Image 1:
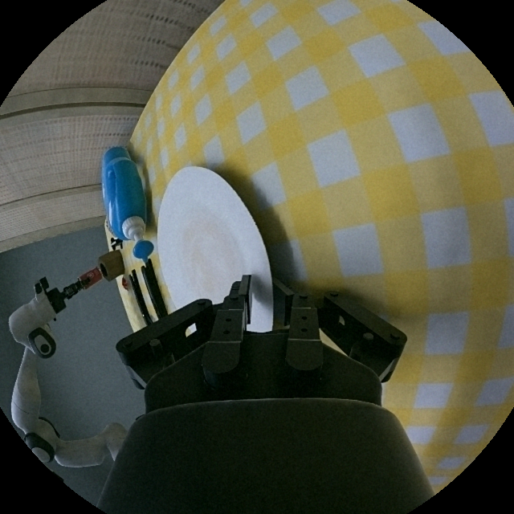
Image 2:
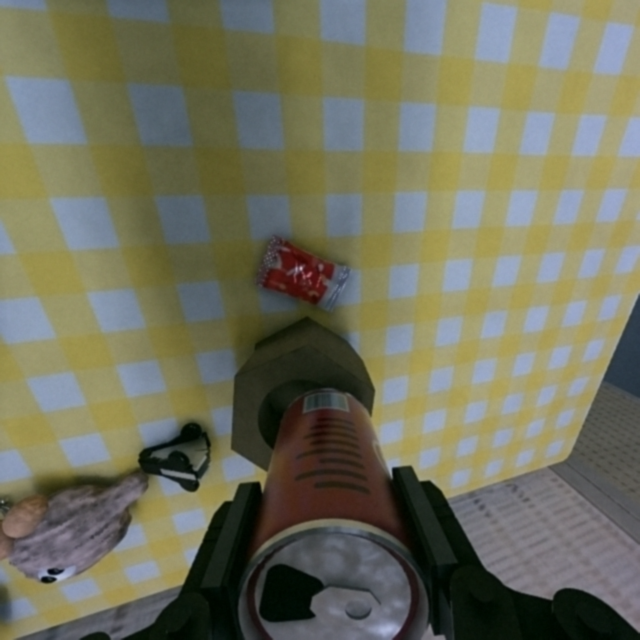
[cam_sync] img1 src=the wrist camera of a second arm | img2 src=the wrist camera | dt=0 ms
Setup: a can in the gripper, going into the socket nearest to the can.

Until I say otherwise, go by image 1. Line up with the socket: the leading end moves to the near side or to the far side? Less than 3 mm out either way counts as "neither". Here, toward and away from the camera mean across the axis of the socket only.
Near side
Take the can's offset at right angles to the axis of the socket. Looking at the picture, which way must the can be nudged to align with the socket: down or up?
Up
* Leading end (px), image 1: (99, 272)
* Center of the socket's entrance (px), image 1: (103, 269)
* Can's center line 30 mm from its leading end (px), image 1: (93, 276)
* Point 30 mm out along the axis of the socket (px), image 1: (97, 273)
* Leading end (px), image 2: (326, 430)
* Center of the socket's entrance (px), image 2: (301, 420)
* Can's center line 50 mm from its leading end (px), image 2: (329, 502)
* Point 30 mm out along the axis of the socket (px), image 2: (296, 452)
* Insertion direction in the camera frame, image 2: [0.01, -0.18, 0.98]
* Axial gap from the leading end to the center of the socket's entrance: 14.3 mm
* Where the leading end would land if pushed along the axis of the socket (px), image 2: (326, 416)
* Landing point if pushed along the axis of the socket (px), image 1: (102, 271)
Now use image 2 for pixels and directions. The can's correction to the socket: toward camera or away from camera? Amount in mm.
Away from camera, 3.8 mm.
